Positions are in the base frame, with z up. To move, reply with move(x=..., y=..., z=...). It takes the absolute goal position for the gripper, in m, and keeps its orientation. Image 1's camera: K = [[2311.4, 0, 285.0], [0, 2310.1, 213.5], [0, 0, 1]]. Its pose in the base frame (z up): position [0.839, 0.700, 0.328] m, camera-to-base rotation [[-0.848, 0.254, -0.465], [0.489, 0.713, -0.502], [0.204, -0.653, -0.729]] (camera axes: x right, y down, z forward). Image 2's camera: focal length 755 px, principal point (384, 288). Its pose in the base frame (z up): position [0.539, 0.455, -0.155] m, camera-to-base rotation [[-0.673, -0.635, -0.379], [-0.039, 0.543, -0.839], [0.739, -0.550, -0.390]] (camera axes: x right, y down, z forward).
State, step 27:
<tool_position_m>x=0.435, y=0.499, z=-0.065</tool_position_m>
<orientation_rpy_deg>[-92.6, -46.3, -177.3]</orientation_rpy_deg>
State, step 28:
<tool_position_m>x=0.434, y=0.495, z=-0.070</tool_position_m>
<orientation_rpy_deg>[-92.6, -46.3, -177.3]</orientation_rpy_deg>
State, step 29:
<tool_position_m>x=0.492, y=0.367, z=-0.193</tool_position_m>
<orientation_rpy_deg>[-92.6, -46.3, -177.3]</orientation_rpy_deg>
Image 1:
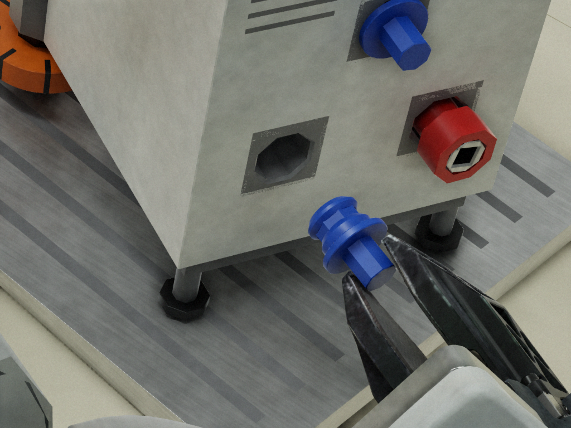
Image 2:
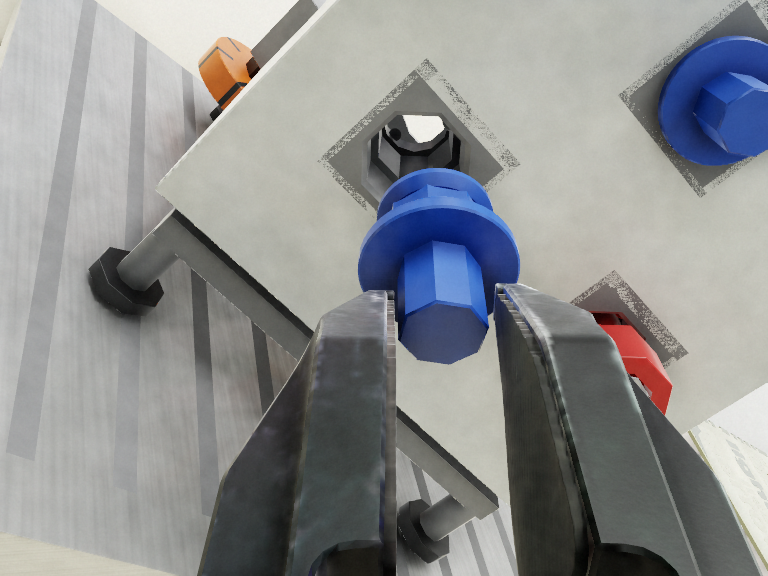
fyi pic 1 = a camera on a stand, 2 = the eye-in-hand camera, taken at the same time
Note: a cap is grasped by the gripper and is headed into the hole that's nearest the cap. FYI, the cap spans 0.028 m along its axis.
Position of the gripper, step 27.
x=0.435, y=0.499, z=-0.065
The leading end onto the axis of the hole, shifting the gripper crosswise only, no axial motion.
move(x=0.492, y=0.367, z=-0.197)
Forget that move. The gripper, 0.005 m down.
move(x=0.492, y=0.367, z=-0.198)
